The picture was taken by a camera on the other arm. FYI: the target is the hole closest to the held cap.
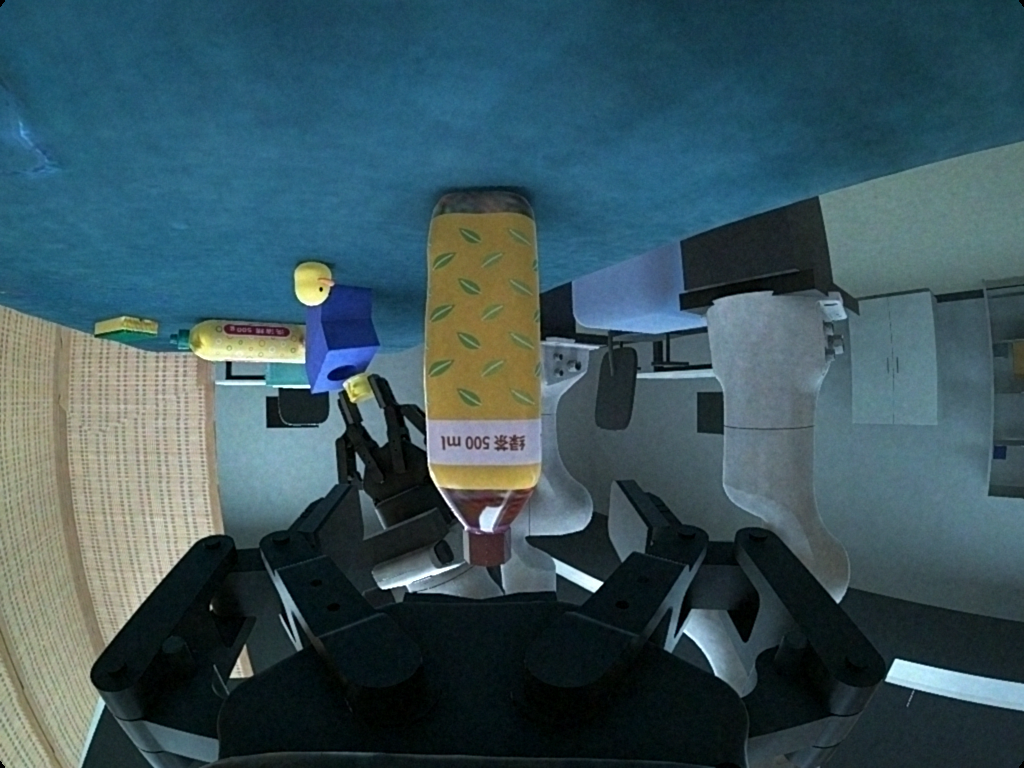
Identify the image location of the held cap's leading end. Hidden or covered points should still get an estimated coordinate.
[357, 378]
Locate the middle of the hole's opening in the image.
[342, 373]
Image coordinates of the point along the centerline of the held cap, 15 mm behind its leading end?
[362, 391]
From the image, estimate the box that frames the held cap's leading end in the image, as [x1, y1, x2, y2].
[343, 371, 371, 385]
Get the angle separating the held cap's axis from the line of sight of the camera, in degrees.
74
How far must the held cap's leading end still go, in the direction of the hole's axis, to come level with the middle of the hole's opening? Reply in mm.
9.1 mm
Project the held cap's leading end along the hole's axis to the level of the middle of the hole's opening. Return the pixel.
[354, 371]
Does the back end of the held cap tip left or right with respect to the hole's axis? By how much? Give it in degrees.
4 deg right
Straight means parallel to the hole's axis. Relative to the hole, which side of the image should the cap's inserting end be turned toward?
Right
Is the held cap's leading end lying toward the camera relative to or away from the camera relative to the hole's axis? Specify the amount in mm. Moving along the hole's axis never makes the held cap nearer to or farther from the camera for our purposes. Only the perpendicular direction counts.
Can't tell exactly from this view: probably between 3.0 mm away and 14.0 mm away. A closer look or another angle would help.
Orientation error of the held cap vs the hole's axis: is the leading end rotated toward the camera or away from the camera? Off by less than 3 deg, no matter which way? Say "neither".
toward
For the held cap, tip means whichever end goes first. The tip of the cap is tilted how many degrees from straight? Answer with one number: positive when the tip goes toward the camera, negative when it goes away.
+8°
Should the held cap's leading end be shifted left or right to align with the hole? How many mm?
14.0 mm left
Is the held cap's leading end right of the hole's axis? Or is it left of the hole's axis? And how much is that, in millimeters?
14.0 mm right
